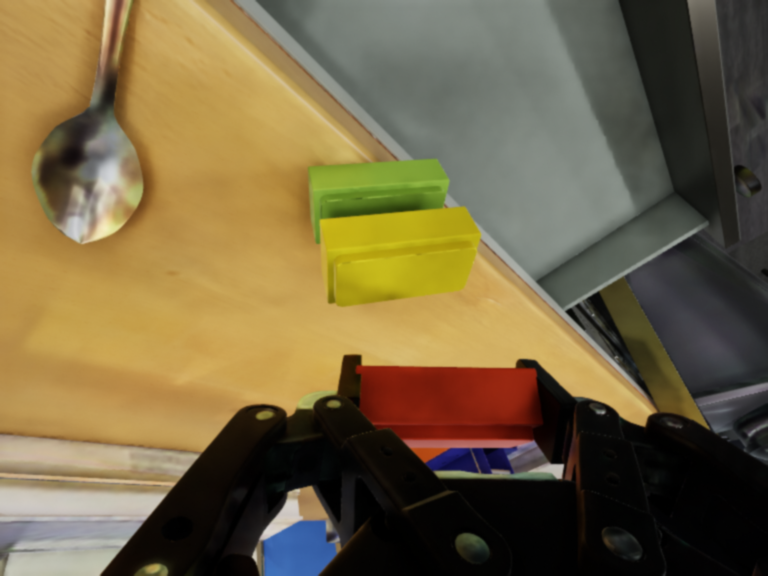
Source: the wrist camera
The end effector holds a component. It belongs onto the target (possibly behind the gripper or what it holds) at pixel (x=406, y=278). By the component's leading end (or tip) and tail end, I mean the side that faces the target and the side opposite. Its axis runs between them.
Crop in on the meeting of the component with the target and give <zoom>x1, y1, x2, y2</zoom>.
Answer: <zoom>180, 150, 530, 500</zoom>
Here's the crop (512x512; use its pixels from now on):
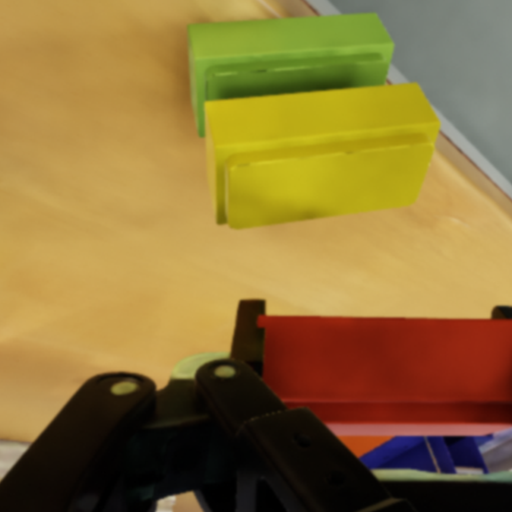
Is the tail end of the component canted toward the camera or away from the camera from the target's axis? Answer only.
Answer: away
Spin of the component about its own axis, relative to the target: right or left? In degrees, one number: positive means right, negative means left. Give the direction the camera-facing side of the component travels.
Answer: -2
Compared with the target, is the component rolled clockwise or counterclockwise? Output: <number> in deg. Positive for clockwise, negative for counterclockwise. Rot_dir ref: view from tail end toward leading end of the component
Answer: -2
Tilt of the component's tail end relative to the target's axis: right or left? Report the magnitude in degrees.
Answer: 17° left
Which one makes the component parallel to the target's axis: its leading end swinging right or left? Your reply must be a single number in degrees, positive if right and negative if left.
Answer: -17
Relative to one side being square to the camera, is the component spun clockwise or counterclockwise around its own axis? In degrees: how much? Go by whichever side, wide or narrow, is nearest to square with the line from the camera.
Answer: 12° clockwise
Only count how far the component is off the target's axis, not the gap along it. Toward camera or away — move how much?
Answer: 16 mm toward the camera.
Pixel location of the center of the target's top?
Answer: (331, 188)
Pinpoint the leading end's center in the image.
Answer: (378, 333)
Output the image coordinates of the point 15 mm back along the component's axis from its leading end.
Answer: (382, 392)
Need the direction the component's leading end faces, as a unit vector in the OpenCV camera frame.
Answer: [0.00, -0.89, 0.45]
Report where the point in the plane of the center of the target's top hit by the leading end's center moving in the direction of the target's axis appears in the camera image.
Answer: (336, 220)
